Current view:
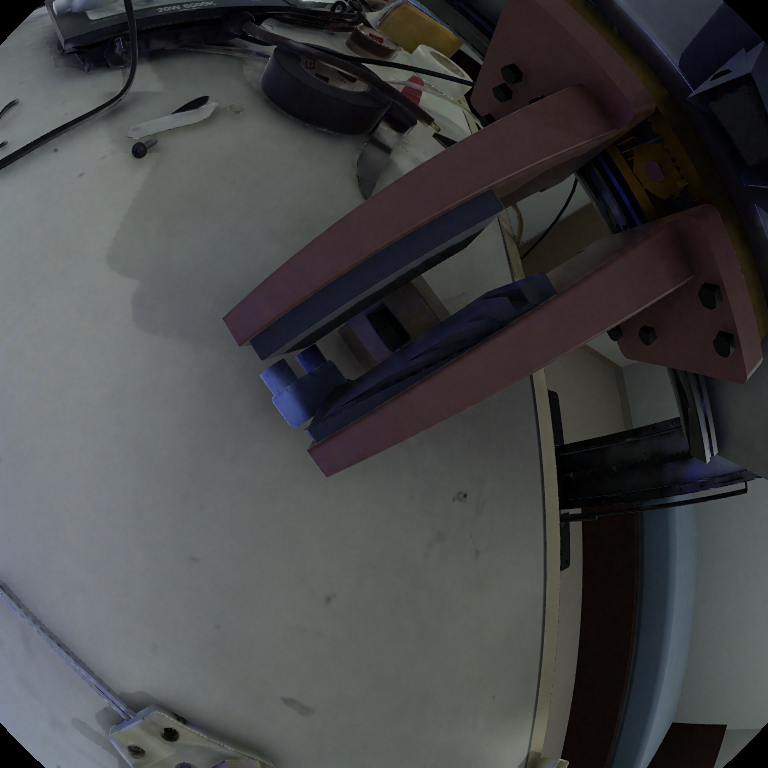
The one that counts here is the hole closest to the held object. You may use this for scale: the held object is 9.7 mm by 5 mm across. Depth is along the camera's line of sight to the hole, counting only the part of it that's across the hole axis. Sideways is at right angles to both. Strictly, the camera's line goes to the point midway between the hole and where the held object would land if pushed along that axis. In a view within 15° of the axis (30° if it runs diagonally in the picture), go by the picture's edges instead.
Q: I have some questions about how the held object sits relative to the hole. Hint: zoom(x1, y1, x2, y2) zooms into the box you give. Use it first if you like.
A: zoom(220, 250, 450, 480)
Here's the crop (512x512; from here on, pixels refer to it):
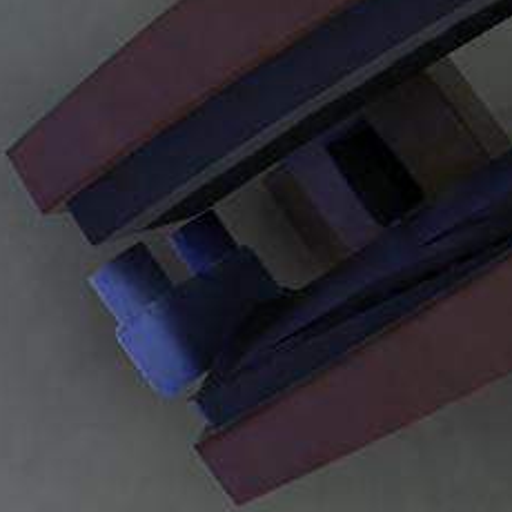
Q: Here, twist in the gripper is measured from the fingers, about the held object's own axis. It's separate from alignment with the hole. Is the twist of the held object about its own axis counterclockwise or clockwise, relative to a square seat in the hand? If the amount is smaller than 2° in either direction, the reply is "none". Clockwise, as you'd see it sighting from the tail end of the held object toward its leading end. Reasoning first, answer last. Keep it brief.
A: Across its leading end, its midline runs from (203, 216) to (269, 307)
Square in the fingers, that would run from (205, 214) to (267, 309)
So it's rolled about 3° counterclockwise
Final answer: counterclockwise
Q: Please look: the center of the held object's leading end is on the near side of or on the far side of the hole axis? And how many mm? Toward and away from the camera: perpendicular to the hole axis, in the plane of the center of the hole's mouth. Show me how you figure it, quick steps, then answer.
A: Leading end at (236, 262), hole at (374, 173)
Gap along the axis ≈ 18.1 mm
Pushed straight in, it lands at (313, 214)
Its miss has a component of 73.4 px to the far side
Scale that way ≈ 8.9 px/mm
Offset = 73.4 / 8.9 = 8.2 mm
Final answer: far side, 8.2 mm
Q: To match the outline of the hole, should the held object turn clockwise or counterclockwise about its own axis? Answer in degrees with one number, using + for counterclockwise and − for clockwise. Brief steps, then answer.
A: Across its leading end, its midline runs from (203, 216) to (269, 307)
Matched to the hole, that would run from (202, 217) to (271, 307)
So it's rolled about 2° clockwise
Final answer: 2
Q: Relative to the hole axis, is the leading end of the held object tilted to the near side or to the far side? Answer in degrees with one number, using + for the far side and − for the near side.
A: 7
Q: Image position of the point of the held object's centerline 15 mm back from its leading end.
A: (160, 315)
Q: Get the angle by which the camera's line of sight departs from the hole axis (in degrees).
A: 20°
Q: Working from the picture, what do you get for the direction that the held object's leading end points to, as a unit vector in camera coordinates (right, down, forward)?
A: [0.20, -0.28, 0.94]
